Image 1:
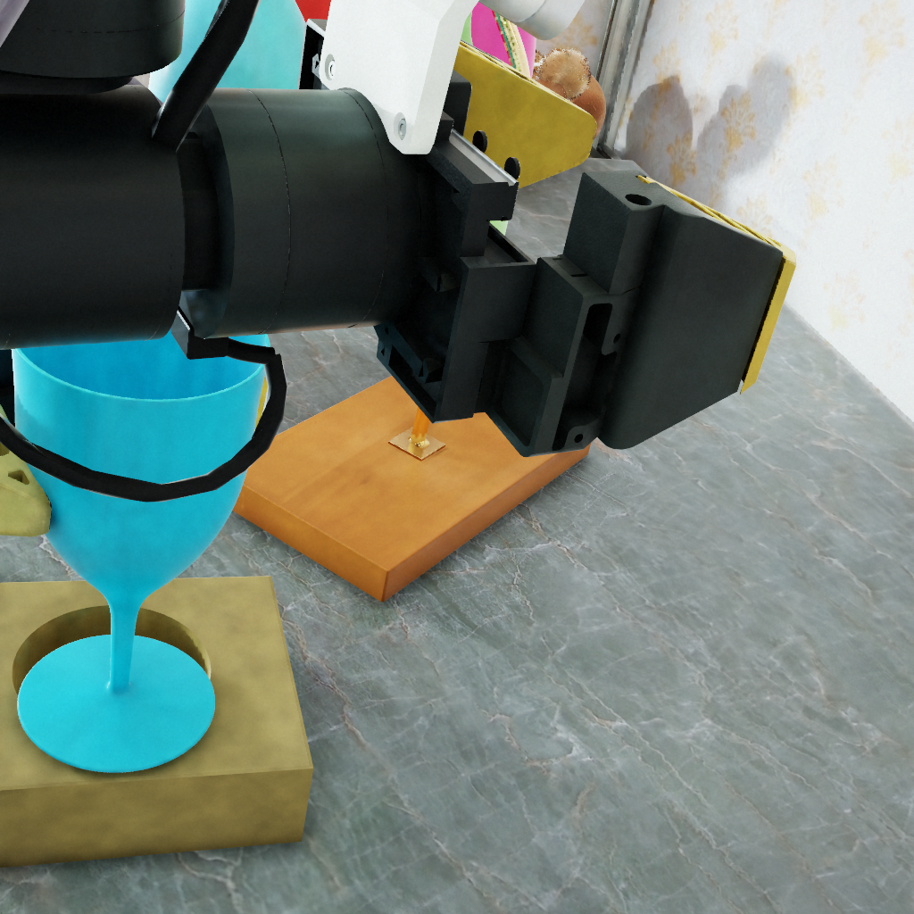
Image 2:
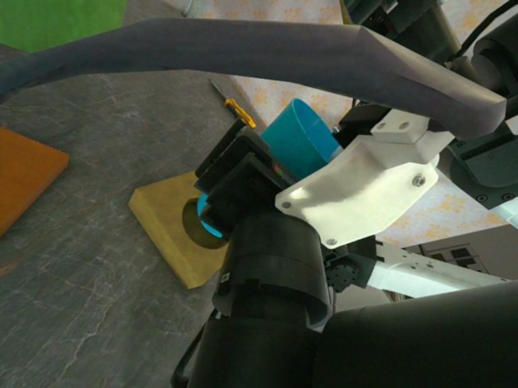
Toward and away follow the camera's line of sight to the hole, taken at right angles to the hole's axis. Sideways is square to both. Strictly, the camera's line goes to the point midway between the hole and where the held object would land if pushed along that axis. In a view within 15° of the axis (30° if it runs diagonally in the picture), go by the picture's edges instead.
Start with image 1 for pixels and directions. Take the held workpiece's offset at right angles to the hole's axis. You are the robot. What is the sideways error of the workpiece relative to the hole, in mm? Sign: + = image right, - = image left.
+2.5 mm

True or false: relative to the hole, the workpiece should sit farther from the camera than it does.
True
